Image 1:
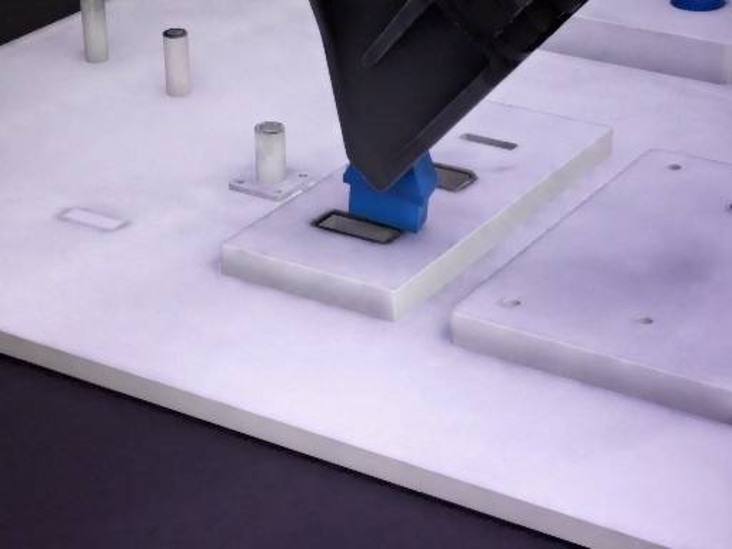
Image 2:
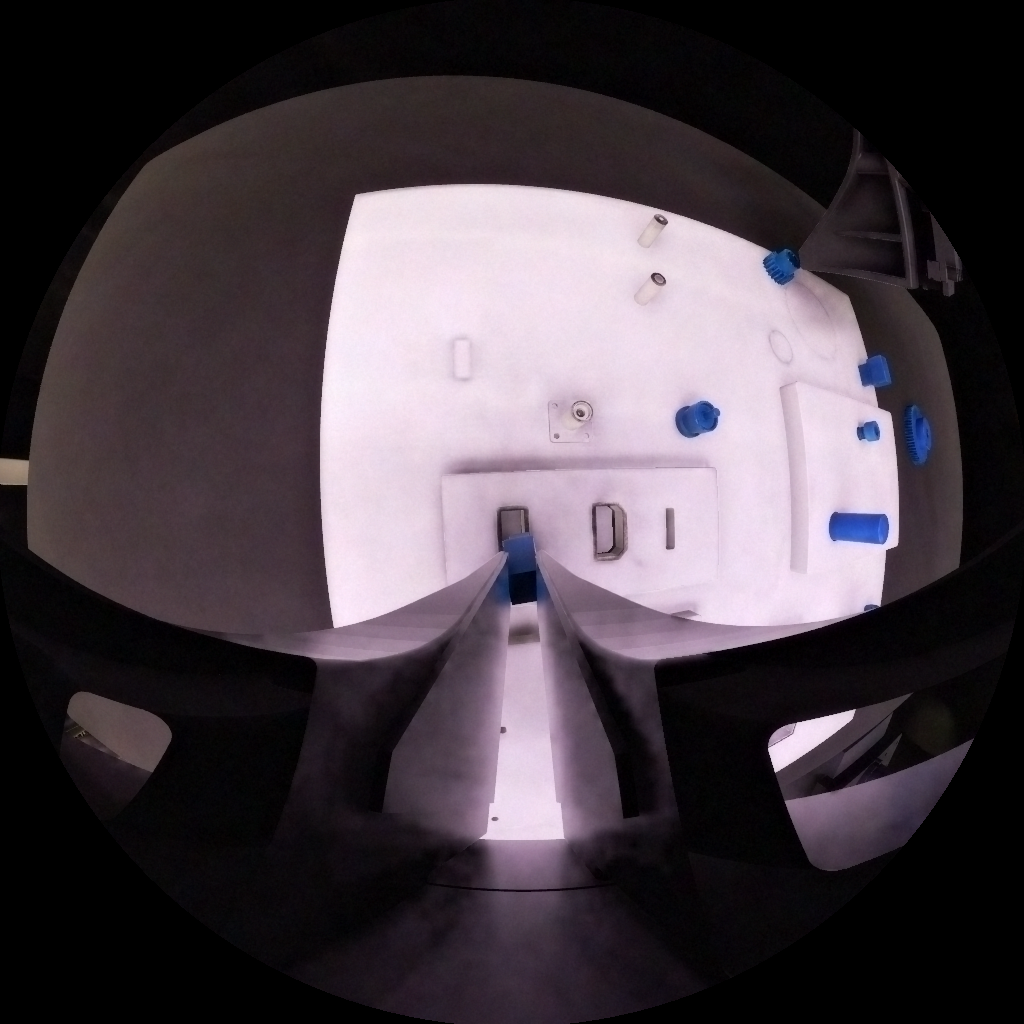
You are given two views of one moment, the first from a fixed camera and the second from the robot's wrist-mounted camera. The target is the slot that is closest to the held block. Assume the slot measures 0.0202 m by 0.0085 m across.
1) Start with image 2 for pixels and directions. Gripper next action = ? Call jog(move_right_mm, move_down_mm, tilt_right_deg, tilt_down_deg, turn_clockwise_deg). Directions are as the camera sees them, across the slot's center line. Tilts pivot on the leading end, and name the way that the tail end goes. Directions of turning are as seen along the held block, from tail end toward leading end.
jog(-3.1, -6.6, 8, -11, 9)
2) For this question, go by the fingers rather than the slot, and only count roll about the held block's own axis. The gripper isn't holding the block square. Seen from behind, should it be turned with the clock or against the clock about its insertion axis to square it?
It should be turned with the clock.
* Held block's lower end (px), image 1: x=387, y=216
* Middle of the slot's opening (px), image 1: x=358, y=226
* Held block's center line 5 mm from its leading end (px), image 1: x=388, y=199
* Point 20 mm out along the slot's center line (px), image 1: x=356, y=152
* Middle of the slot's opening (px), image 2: x=513, y=538
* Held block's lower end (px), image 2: x=523, y=557
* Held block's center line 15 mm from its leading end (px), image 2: x=524, y=573
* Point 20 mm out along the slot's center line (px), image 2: x=522, y=544
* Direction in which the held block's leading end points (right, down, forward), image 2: [0.03, -0.21, 0.98]
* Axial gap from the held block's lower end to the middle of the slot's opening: 3.4 mm
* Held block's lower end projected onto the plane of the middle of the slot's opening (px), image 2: x=522, y=556
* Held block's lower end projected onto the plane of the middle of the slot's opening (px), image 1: x=387, y=228
